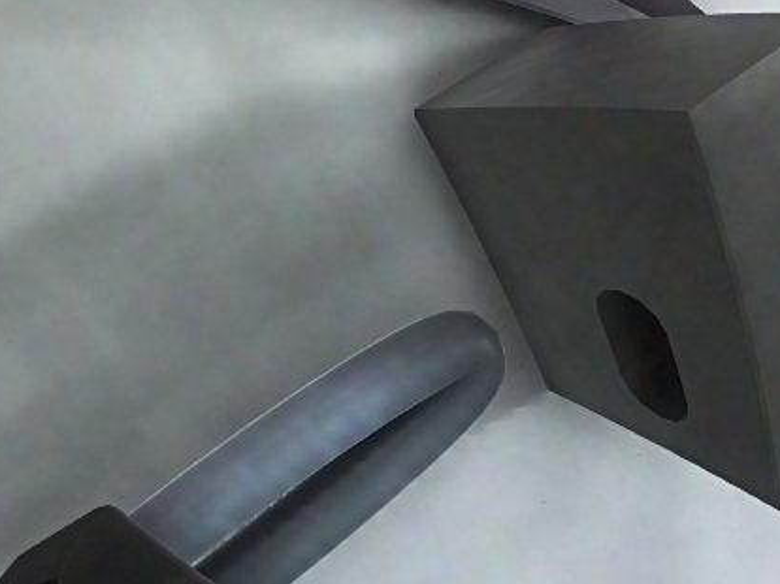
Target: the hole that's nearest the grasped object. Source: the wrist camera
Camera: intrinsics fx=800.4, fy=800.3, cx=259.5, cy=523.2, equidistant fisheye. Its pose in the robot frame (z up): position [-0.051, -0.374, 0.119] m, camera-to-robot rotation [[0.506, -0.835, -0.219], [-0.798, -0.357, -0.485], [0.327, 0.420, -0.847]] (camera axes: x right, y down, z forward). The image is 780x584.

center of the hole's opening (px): [642, 357]
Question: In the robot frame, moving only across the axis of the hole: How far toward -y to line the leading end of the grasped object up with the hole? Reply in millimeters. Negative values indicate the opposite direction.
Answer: 17.6
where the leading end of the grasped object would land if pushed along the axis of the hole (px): [603, 248]
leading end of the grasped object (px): [493, 334]
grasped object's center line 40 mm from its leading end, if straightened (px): [250, 525]
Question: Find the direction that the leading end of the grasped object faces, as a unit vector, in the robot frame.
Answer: [0.89, -0.45, -0.05]
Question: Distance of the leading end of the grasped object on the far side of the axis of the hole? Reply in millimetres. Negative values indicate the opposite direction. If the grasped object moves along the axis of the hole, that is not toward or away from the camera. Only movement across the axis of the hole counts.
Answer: -11.3
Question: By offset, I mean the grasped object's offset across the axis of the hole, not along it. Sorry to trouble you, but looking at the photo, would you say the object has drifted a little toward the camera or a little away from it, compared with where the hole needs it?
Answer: toward
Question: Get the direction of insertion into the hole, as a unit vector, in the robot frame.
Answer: [0.91, -0.41, 0.00]
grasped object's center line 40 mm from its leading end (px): [248, 522]
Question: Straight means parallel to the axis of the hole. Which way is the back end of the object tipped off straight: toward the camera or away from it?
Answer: The back end is tipped toward the camera.
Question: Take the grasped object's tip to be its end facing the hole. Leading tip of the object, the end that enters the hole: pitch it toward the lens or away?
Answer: Toward the lens
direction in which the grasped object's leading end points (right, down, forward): [0.79, -0.61, 0.07]
